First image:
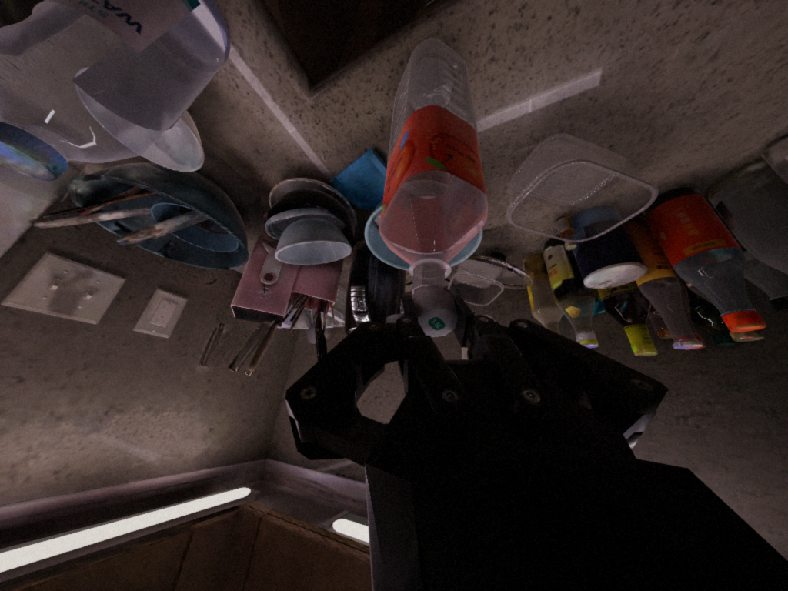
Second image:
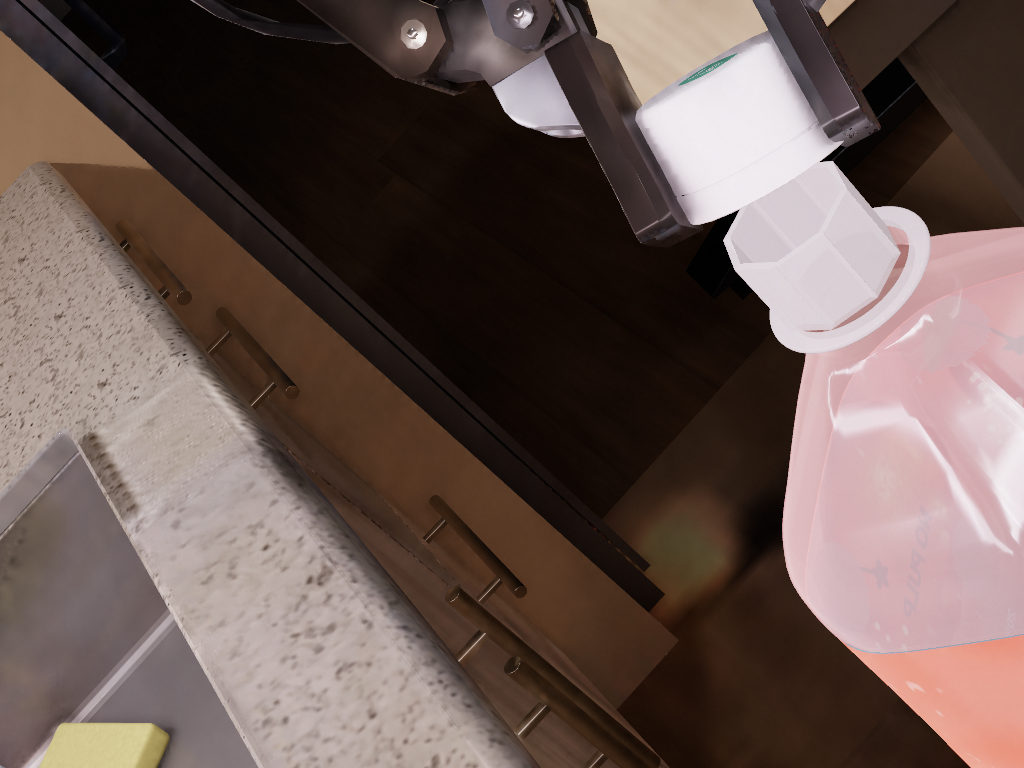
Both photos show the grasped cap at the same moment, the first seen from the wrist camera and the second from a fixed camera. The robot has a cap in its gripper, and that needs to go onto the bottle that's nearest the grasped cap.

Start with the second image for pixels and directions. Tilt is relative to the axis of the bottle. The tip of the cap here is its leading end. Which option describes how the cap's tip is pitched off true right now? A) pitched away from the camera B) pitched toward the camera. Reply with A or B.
B

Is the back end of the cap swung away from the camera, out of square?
Yes

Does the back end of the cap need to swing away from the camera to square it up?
No

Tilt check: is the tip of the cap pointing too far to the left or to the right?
left

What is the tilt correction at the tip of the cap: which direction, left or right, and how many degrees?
Right, 11°

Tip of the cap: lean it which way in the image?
Right

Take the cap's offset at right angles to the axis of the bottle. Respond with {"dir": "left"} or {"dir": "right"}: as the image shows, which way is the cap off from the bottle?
{"dir": "right"}
